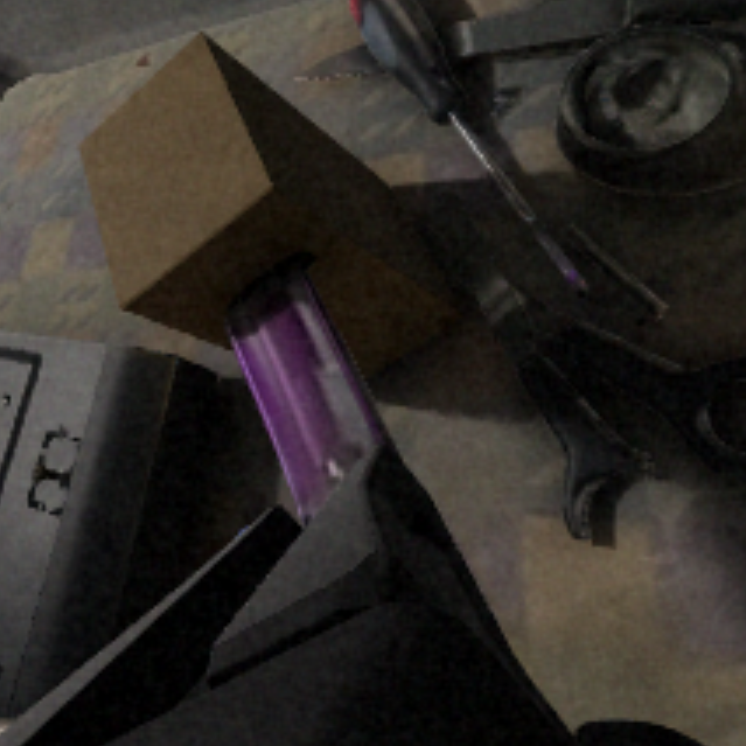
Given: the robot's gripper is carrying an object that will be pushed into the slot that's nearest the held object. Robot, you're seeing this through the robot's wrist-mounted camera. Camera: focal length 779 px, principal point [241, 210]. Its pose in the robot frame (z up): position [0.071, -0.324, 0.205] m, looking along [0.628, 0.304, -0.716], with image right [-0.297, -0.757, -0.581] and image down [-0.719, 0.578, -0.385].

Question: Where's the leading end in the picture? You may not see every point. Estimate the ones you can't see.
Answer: [262, 296]

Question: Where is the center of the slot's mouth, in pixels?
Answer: [269, 283]

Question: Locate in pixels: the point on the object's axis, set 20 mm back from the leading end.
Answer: [296, 375]

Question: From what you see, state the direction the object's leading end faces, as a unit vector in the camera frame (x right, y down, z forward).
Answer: [-0.34, -0.76, 0.56]

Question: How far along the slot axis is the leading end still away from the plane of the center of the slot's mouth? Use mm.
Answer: 4 mm

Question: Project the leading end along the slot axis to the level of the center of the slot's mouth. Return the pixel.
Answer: [257, 283]

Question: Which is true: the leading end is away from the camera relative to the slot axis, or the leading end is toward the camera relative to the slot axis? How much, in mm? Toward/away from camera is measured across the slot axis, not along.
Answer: toward, 2 mm

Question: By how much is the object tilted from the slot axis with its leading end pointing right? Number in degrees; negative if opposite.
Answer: -1.3

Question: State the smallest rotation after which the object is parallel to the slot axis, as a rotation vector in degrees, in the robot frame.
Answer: [0, 5, 1]

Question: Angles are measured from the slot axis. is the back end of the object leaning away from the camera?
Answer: yes

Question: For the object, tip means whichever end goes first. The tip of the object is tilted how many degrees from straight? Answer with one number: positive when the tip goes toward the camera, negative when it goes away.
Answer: +5.2°

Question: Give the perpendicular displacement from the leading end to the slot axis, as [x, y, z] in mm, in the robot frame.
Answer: [0.0, -1.4, -2.8]
